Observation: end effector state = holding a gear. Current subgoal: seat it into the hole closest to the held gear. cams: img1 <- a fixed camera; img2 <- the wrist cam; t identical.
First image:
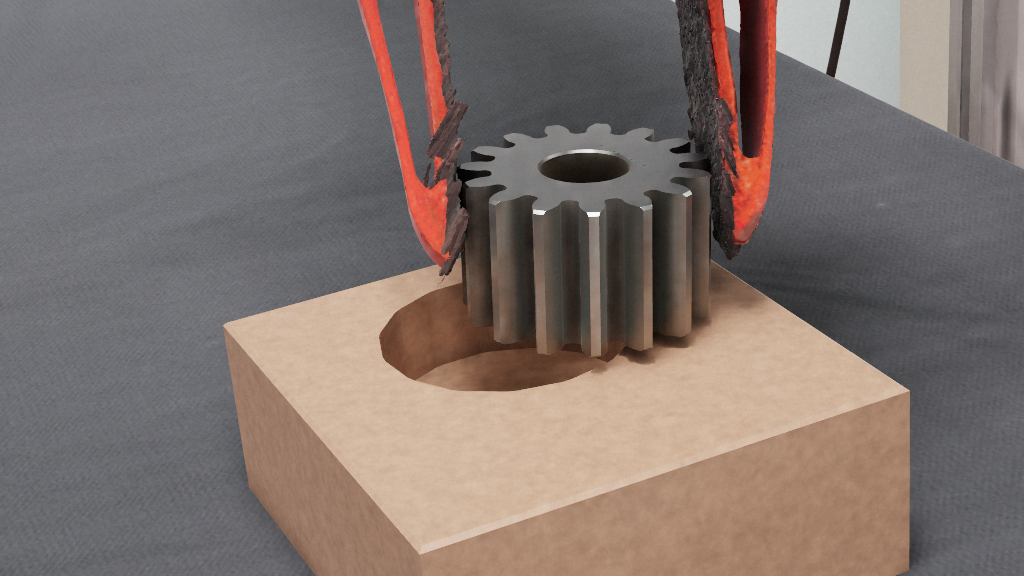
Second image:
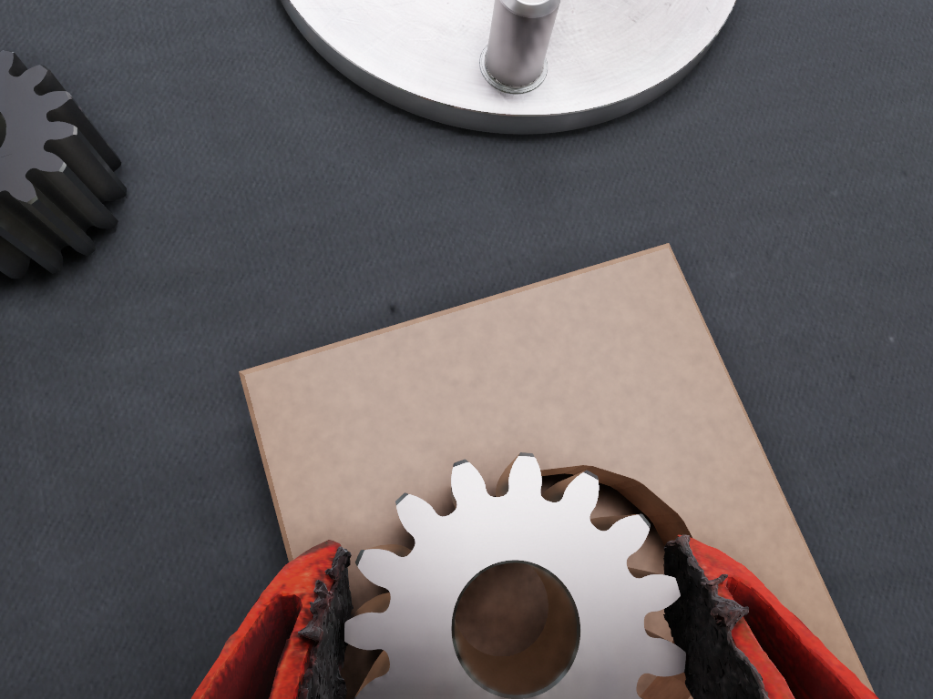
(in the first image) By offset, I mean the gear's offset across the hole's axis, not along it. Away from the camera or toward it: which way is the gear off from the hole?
away
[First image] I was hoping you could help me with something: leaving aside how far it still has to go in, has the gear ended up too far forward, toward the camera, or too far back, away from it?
back
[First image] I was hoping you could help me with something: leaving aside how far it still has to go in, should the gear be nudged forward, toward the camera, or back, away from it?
forward
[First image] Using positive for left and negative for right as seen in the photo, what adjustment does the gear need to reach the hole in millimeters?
+14 mm
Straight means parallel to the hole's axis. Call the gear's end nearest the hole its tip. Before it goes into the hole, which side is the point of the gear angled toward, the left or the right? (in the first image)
It's angled toward the left.
